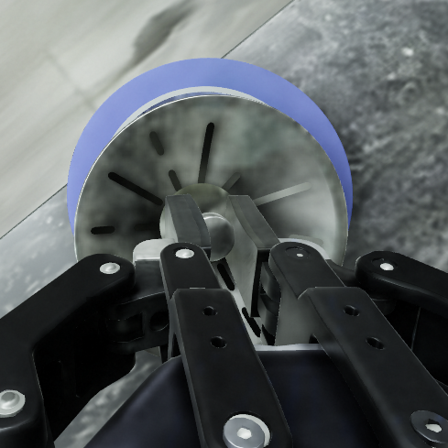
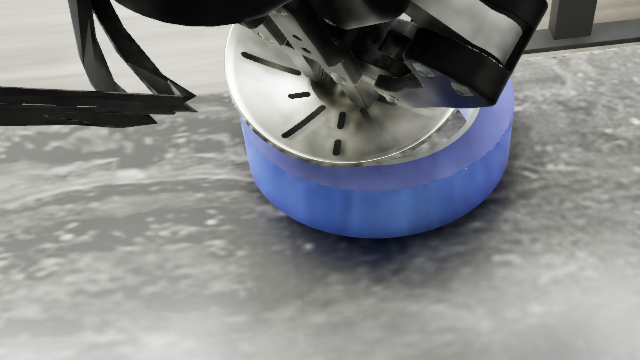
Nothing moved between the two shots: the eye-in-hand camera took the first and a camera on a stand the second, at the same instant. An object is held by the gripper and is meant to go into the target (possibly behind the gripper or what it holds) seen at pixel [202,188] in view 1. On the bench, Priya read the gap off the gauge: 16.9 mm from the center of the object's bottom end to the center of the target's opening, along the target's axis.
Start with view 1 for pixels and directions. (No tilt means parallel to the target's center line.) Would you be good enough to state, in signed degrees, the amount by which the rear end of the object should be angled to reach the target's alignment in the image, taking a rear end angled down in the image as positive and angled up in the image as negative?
-18°

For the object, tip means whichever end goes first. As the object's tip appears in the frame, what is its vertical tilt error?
Tip tilted up

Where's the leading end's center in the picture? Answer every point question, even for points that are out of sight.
[200, 223]

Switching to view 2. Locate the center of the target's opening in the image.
[374, 92]

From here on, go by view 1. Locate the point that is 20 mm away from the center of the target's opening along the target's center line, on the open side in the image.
[202, 178]

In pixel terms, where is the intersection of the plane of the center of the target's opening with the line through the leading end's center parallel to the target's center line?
[200, 228]

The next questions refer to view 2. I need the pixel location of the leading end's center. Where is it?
[349, 78]

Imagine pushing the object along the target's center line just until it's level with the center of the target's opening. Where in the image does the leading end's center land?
[351, 113]

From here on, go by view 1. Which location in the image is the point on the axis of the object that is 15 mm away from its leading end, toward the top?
[210, 232]

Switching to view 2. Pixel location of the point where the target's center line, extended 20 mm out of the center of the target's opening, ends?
[373, 49]

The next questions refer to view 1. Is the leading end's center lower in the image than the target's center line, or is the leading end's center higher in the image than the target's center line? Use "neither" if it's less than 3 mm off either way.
Lower

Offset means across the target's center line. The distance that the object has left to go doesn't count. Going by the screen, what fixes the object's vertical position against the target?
Bring it higher

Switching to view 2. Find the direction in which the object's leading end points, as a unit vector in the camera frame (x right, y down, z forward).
[0.07, 0.40, 0.92]

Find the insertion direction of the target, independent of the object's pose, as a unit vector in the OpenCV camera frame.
[0.08, 0.70, 0.71]

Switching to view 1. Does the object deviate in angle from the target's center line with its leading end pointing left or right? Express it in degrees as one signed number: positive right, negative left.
-12

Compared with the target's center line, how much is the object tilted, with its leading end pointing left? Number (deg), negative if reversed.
+12

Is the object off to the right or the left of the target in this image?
The left

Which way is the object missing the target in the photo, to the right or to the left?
It's missing it to the left.
